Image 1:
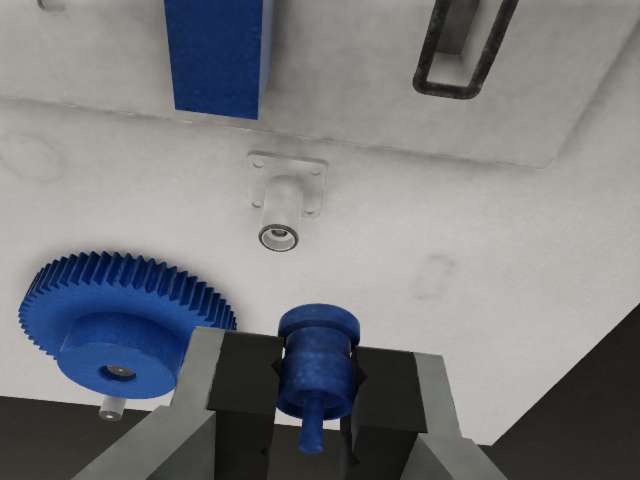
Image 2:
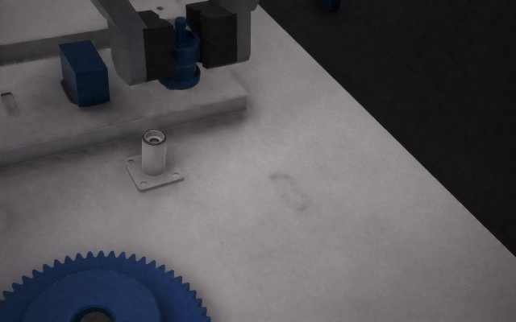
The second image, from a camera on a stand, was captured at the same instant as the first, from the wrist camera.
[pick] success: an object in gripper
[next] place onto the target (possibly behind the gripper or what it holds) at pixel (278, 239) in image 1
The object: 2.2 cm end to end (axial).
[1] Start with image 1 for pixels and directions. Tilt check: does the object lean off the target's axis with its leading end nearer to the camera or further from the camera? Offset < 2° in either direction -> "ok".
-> ok

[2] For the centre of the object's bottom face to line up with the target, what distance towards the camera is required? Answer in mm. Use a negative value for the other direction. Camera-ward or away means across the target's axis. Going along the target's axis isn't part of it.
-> -2

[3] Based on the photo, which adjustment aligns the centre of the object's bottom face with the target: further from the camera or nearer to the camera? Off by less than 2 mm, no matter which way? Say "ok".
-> Further

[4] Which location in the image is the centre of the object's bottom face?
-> (319, 324)

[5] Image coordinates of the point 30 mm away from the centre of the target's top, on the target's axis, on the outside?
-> (259, 373)

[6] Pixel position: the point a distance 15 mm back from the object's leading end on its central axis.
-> (314, 405)

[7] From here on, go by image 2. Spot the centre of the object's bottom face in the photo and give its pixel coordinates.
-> (178, 78)

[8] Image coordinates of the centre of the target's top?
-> (154, 136)

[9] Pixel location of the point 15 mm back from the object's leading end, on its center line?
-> (180, 39)

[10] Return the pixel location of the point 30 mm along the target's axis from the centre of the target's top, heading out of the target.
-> (155, 64)

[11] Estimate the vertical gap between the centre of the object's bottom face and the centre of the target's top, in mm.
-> 21

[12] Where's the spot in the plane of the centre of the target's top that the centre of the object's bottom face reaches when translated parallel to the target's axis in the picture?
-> (176, 125)

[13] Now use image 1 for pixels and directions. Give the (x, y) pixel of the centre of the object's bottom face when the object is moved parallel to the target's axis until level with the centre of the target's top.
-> (325, 236)
